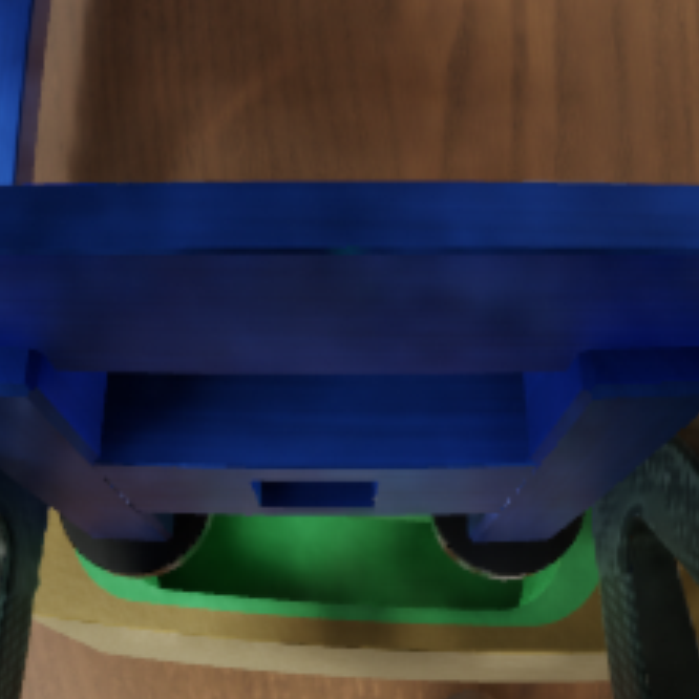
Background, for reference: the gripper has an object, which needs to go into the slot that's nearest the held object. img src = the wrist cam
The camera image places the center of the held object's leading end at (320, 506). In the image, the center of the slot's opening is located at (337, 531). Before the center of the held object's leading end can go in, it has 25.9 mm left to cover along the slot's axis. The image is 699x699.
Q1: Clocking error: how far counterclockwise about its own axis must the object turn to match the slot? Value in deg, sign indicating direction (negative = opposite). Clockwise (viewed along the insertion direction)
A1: -4

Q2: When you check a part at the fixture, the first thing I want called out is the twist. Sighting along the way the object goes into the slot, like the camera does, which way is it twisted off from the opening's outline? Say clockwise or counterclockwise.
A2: counterclockwise

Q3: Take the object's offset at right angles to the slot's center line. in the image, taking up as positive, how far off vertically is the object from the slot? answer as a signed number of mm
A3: -2.9 mm

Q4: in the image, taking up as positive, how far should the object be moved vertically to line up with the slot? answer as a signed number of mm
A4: +2.9 mm

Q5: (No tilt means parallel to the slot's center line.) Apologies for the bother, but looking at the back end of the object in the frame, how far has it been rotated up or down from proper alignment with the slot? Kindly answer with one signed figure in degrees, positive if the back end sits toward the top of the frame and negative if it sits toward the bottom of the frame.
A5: -4°

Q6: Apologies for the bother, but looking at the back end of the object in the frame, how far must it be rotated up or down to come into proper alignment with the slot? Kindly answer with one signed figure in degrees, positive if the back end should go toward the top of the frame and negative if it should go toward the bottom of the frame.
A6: +4°

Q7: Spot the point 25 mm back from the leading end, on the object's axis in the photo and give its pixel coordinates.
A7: (317, 461)

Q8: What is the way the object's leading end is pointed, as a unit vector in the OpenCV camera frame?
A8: [0.02, 0.46, 0.89]

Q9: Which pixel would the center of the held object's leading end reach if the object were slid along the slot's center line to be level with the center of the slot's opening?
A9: (325, 547)

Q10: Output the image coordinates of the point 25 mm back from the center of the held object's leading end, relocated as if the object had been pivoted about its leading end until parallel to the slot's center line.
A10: (314, 448)
